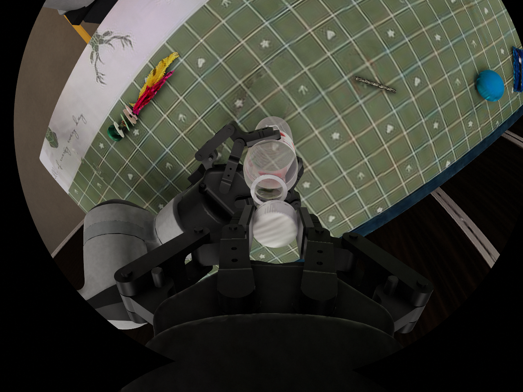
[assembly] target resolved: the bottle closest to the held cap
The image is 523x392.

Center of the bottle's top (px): [269, 191]
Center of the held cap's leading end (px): [275, 218]
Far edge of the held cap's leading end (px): [274, 234]
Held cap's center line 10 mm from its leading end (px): [275, 226]
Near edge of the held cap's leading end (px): [276, 199]
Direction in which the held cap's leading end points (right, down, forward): [0.07, -0.49, 0.87]
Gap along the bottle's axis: 42.5 mm
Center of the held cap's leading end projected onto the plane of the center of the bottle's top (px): [276, 190]
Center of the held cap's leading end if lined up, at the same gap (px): [267, 219]

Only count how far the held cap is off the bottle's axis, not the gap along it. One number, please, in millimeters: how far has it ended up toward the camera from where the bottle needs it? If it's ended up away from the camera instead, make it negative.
+1.8 mm

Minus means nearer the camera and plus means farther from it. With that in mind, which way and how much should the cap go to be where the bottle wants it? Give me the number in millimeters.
+1.8 mm

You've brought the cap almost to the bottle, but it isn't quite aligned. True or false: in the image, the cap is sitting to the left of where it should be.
False

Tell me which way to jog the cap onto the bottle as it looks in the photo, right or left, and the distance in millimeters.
Left, 6.2 millimeters
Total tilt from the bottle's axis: 1°
